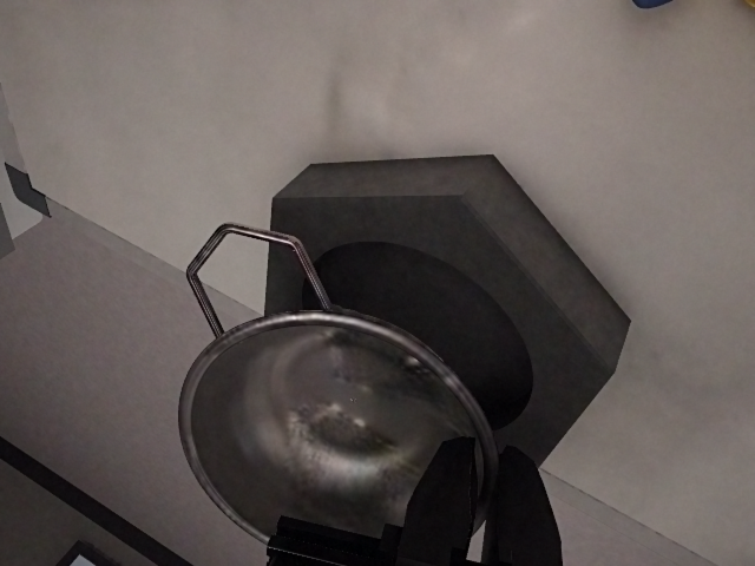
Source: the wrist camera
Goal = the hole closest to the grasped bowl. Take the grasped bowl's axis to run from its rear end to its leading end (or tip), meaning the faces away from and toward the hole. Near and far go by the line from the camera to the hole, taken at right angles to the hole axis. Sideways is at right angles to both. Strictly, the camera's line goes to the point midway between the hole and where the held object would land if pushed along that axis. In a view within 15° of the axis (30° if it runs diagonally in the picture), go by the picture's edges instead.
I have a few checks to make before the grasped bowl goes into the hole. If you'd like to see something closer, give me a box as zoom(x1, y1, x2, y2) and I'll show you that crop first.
zoom(150, 60, 620, 530)
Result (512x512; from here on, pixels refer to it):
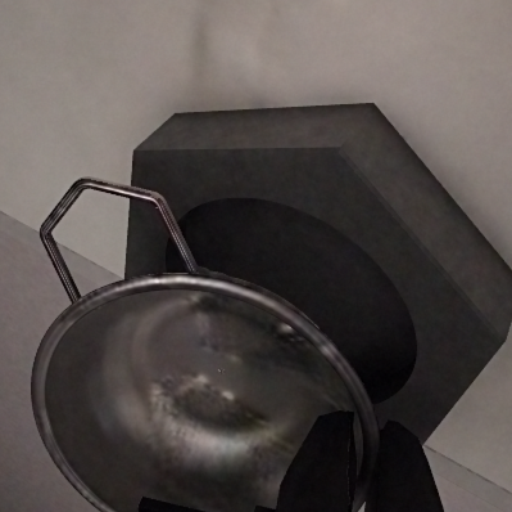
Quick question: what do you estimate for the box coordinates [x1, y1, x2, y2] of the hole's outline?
[165, 197, 416, 409]
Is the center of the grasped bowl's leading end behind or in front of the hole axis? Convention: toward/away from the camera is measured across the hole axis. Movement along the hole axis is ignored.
behind
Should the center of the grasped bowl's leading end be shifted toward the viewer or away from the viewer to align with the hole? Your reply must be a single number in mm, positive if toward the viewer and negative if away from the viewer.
13.1
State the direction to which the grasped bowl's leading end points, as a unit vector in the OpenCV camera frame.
[0.20, -0.44, 0.88]
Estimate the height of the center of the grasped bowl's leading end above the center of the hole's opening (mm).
21.7 mm
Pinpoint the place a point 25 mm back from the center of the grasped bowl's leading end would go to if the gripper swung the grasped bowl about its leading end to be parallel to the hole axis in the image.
(179, 432)
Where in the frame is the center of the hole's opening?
(281, 312)
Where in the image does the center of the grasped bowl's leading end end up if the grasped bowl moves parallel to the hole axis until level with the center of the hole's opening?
(254, 323)
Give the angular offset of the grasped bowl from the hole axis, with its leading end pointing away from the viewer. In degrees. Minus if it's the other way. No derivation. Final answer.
20.2
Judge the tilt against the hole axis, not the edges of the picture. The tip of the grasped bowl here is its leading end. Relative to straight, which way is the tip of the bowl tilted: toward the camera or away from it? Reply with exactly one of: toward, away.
away
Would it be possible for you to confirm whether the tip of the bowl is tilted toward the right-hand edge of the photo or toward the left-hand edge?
It is tilted toward the left-hand edge.
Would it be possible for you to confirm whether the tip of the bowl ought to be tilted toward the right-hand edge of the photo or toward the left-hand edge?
It ought to be tilted toward the right-hand edge.
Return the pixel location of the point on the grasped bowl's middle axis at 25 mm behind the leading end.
(201, 423)
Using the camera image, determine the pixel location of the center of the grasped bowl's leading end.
(222, 370)
